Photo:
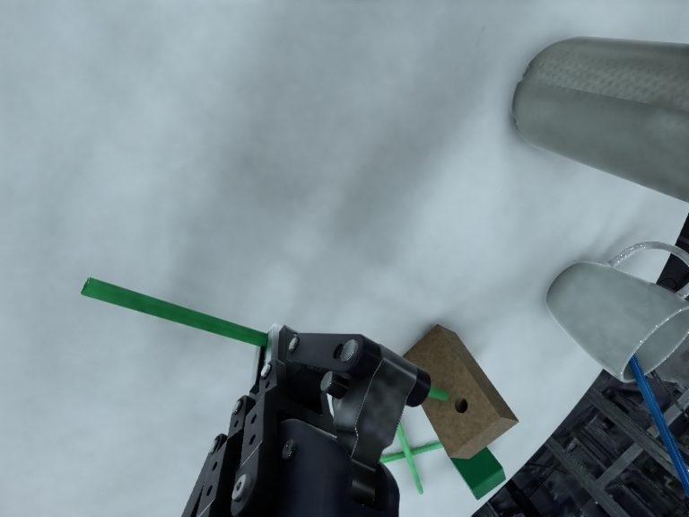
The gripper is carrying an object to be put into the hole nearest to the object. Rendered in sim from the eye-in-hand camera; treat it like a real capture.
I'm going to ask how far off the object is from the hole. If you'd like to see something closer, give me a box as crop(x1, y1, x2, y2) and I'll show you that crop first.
crop(400, 350, 500, 450)
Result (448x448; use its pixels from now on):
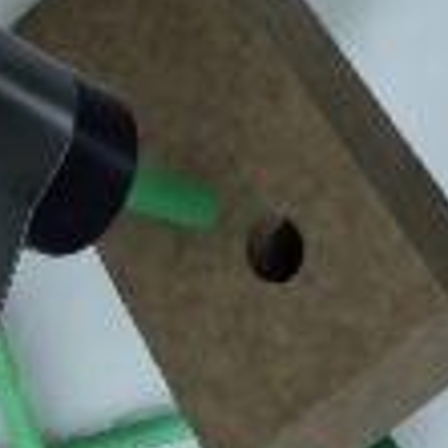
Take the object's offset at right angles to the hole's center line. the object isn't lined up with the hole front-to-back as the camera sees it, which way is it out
back, away from the camera
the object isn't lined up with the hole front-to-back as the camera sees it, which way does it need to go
forward, toward the camera
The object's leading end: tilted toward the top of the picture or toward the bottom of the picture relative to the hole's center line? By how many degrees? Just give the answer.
1 degree down
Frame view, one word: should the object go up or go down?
down
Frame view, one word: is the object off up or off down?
up
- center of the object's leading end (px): [201, 206]
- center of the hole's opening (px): [274, 248]
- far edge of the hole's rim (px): [244, 240]
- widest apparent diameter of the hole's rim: 70 px
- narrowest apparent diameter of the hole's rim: 60 px
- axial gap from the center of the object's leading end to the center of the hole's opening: 9.9 mm
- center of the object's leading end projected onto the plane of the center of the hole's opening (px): [230, 214]
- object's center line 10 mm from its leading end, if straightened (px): [169, 198]
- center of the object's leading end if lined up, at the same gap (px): [244, 240]
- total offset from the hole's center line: 9.8 mm
